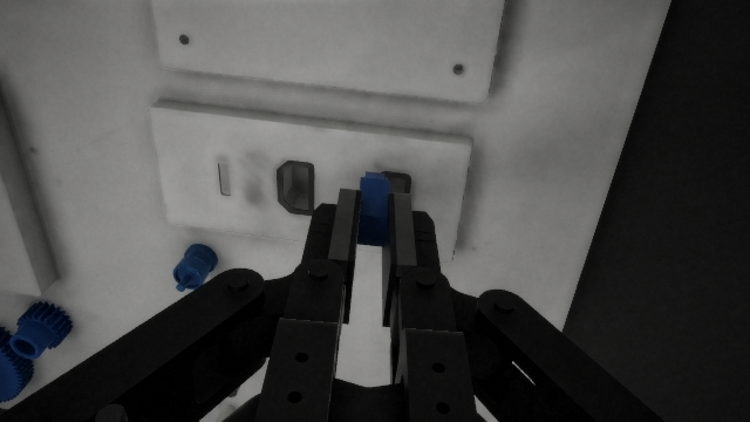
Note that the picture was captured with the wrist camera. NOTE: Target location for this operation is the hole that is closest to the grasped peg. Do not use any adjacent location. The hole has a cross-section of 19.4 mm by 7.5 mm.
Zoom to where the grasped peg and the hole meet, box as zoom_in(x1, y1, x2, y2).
zoom_in(260, 130, 430, 300)
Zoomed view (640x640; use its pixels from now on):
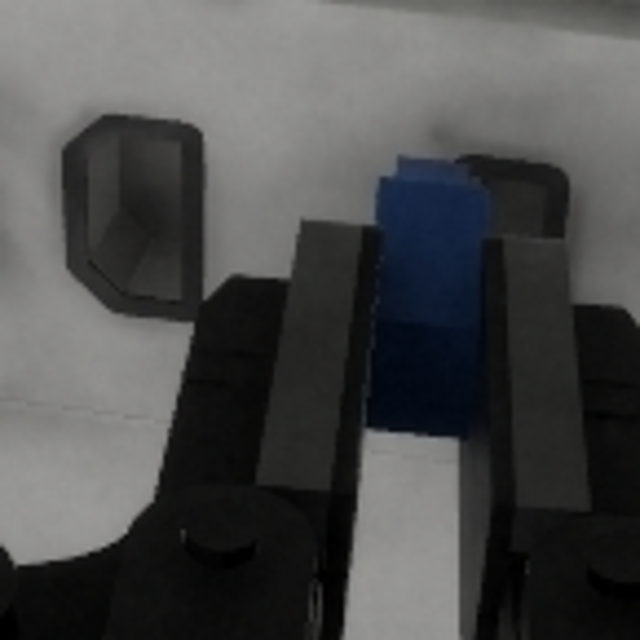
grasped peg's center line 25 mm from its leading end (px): (420, 371)
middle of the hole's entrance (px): (500, 266)
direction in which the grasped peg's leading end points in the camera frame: [0.00, -0.40, 0.92]
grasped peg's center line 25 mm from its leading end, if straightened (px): (373, 409)

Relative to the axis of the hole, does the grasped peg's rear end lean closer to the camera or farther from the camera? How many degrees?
closer, 10.3°
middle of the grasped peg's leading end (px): (422, 253)
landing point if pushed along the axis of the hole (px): (443, 185)
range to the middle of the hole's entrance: 20.6 cm
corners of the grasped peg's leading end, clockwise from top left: (396, 155), (468, 162), (447, 346), (378, 340)
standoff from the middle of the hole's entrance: 0.013 m

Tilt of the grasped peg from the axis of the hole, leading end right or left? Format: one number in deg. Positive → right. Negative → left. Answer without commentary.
-6.4

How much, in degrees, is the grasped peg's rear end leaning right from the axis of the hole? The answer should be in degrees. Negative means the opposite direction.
6.4

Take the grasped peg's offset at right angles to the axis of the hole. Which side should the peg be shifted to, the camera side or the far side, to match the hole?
The far side, 7 mm.

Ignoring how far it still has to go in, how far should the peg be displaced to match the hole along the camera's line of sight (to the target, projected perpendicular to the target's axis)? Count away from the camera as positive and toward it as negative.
+7 mm
